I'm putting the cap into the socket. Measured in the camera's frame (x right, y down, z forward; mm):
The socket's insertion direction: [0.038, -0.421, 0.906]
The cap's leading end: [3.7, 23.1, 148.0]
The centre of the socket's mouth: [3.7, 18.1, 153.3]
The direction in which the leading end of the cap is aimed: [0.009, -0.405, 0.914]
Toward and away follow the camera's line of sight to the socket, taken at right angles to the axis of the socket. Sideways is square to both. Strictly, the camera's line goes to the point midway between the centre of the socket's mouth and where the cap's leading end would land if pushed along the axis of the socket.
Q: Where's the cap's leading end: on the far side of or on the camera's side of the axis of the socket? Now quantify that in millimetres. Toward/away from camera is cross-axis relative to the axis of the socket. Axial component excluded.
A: 2 mm to the far side

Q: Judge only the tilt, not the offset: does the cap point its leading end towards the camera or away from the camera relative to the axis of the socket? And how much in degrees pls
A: 1° away

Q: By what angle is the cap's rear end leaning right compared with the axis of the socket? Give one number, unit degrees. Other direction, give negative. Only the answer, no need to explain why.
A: 2
